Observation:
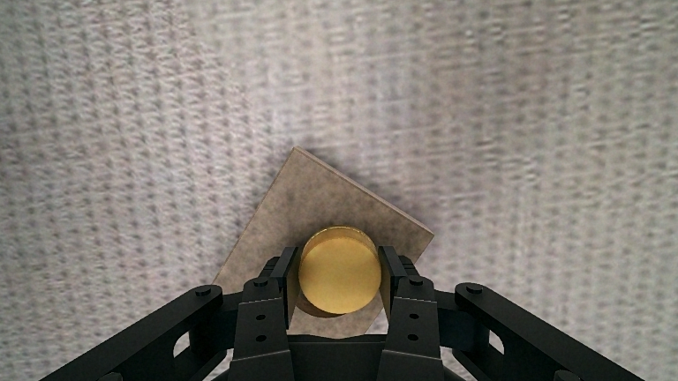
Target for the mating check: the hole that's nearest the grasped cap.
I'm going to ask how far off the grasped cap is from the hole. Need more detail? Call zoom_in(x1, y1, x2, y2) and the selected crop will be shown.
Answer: zoom_in(250, 140, 490, 380)
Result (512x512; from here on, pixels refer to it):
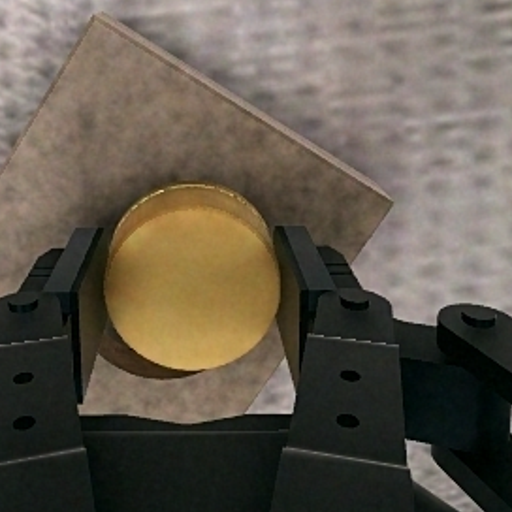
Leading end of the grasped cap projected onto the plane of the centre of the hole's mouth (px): (191, 254)
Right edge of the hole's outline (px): (253, 299)
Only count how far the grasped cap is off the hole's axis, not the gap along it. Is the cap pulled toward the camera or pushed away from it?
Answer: pulled
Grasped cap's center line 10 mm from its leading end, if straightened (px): (191, 276)
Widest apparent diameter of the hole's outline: 181 px
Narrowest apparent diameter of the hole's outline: 168 px
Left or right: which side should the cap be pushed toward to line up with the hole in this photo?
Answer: left
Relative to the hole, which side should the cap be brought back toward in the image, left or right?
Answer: Left
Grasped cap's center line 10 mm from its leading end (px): (192, 276)
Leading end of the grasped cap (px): (191, 258)
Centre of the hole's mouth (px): (163, 296)
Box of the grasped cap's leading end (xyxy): [109, 179, 273, 333]
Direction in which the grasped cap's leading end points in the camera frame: [-0.01, -0.19, 0.98]
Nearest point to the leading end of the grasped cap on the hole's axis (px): (162, 302)
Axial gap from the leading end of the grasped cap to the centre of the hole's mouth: 2.8 mm
